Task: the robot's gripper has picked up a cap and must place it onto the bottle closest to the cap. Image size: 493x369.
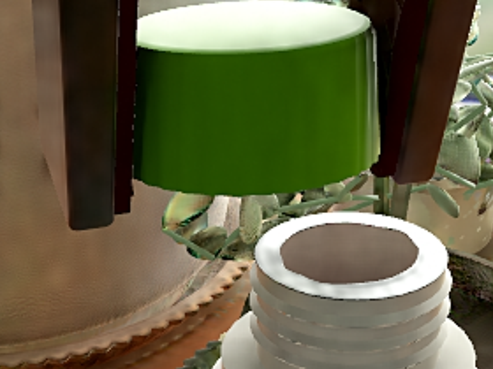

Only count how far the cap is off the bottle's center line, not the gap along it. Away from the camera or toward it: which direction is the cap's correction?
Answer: Away from the camera.
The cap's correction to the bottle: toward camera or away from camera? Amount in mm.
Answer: Away from camera, 4.9 mm.
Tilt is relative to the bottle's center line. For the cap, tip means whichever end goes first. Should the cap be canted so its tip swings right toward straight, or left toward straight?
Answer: Left
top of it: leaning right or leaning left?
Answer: left
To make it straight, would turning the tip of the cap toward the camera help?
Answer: No
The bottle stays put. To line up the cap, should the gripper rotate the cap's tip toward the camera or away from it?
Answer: Rotate the tip 6.0° away from the camera.
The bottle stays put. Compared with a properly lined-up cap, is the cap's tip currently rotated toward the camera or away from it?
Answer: The tip is rotated 6.0° toward the camera.
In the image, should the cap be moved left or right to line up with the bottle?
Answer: Right
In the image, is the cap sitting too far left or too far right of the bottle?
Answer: Left
